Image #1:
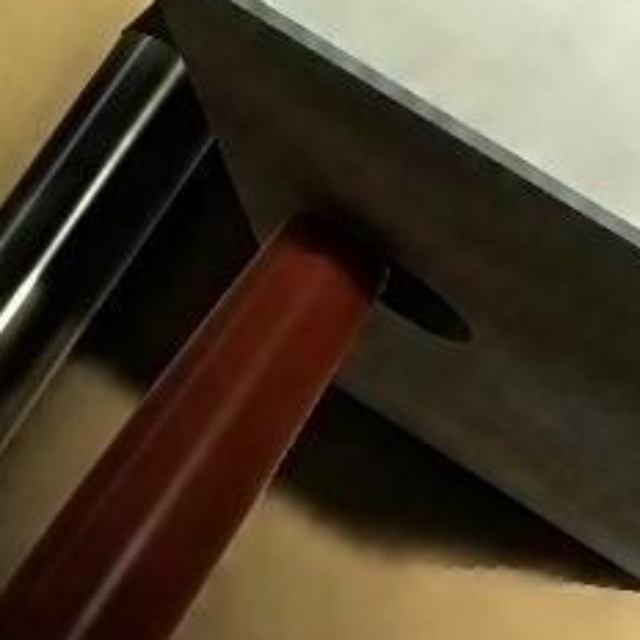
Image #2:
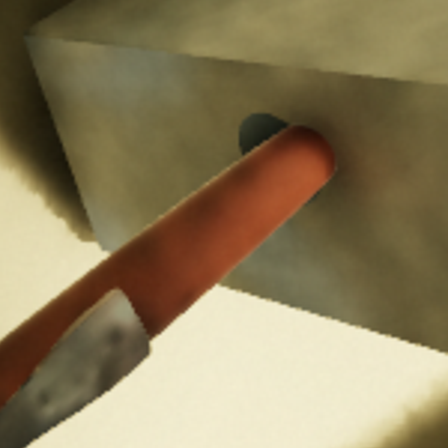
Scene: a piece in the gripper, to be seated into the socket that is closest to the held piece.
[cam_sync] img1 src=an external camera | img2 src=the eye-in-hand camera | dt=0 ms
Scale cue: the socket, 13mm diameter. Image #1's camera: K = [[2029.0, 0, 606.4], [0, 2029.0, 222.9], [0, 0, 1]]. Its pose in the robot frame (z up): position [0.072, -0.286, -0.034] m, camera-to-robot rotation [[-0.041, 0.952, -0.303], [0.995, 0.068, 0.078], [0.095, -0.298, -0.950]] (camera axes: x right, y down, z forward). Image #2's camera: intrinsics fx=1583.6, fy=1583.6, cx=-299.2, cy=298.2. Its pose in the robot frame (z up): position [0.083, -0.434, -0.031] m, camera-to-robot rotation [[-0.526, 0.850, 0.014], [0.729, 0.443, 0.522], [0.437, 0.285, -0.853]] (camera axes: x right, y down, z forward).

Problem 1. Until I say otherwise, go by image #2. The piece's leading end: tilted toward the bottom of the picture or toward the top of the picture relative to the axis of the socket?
Up
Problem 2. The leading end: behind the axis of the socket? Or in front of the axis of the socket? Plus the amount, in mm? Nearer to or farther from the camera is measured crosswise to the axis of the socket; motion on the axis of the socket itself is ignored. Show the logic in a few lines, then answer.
Image #2: leading end at (311, 149), socket at (278, 159)
Image #1: leading end at (343, 240), socket at (393, 287)
Let g be the gap along the axis, d the offset away from image #2's camera, and s the offset downward in image #2
s ≈ 1.2 mm
In image #2 it looks -3.6 mm out along the axis: 0.83 g + 0.56 d = -3.6
In image #1 it looks -4.5 mm across the axis (right is positive): 0.71 d + 0.7 s = -4.5
Solving: g = 0.7 mm, d = -7.5 mm
Answer: In front, 7.5 mm
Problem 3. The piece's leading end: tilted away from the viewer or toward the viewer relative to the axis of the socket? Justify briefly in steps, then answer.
If it were straight, the piece would be seen about 55° from end-on
It's seen about 54° from end-on
Its rear end leans 55 - 54 = 1° toward the viewer, so its leading end points away from the viewer
Answer: Away
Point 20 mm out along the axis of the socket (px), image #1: (222, 529)
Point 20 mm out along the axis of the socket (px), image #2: (156, 242)
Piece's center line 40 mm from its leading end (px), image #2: (71, 345)
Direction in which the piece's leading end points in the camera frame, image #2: [0.77, -0.57, 0.29]
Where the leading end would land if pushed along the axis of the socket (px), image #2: (316, 146)
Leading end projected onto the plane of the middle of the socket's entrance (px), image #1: (349, 231)
